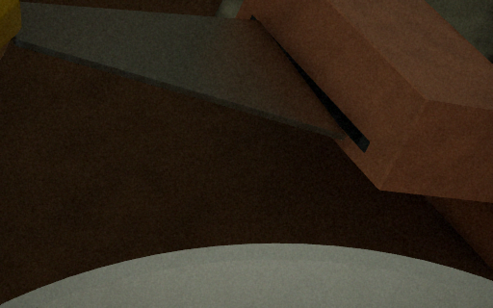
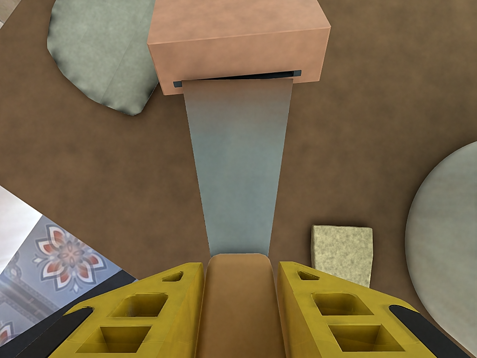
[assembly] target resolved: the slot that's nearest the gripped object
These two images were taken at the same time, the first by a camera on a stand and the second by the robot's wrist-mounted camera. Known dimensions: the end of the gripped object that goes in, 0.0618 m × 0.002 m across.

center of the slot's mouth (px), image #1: (305, 80)
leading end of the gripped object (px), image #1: (300, 78)
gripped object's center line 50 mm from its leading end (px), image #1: (161, 52)
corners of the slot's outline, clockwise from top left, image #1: (258, 22), (362, 134), (357, 144), (253, 31)
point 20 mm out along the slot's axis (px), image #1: (254, 72)
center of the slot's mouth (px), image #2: (237, 78)
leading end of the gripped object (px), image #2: (237, 80)
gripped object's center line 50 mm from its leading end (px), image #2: (238, 149)
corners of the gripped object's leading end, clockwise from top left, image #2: (181, 79), (293, 77), (292, 80), (182, 82)
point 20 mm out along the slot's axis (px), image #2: (240, 102)
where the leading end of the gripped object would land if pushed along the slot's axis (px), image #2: (237, 78)
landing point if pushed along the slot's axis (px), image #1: (306, 79)

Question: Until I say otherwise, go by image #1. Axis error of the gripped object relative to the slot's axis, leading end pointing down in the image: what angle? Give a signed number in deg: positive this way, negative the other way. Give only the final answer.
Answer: 1

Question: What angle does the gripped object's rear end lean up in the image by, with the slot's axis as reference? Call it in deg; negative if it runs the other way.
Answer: 1

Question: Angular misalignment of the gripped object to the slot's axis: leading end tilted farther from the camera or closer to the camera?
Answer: closer

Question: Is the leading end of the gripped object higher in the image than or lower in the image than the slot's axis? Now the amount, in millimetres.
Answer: higher, 0.6 mm

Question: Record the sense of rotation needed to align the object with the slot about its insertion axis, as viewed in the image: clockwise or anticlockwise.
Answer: anticlockwise

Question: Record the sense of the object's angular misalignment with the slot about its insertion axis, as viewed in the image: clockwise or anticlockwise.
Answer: clockwise
